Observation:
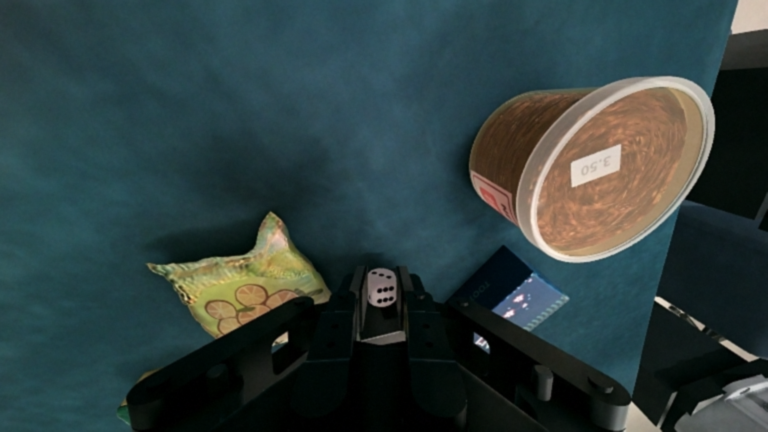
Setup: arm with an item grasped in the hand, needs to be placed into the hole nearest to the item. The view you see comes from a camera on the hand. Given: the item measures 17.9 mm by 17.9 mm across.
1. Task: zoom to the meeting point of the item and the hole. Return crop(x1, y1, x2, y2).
crop(320, 230, 420, 330)
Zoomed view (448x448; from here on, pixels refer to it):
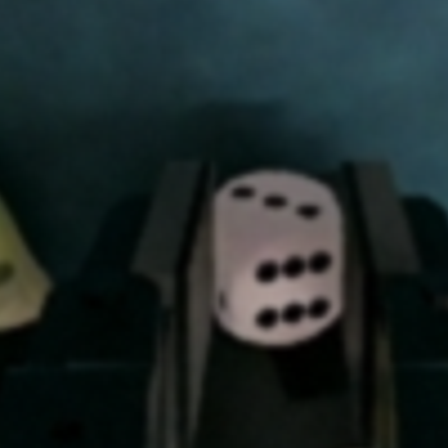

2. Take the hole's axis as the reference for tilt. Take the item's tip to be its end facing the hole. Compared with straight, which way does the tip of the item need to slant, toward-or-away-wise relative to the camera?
Away from the camera

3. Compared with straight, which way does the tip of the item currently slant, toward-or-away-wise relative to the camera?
Toward the camera

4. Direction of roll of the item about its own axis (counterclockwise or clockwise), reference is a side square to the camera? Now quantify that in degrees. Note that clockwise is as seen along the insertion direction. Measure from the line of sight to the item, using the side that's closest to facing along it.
17 degrees counterclockwise

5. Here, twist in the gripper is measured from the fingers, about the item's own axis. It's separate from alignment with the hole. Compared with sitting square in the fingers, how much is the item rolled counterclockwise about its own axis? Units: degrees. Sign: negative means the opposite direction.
18

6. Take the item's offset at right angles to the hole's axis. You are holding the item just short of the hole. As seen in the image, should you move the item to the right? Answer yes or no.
Yes

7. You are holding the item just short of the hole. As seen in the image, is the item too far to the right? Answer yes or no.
No

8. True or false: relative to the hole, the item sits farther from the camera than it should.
True

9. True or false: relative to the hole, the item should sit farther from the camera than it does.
False
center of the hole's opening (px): (331, 339)
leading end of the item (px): (274, 306)
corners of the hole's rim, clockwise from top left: (254, 306), (369, 282), (414, 375), (287, 404)
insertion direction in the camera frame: [-0.01, 0.90, 0.44]
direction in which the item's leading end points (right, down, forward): [-0.01, 0.95, 0.30]
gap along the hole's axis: 2.9 mm
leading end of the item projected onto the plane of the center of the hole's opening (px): (274, 321)
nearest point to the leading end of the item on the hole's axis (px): (331, 325)
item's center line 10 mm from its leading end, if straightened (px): (274, 255)
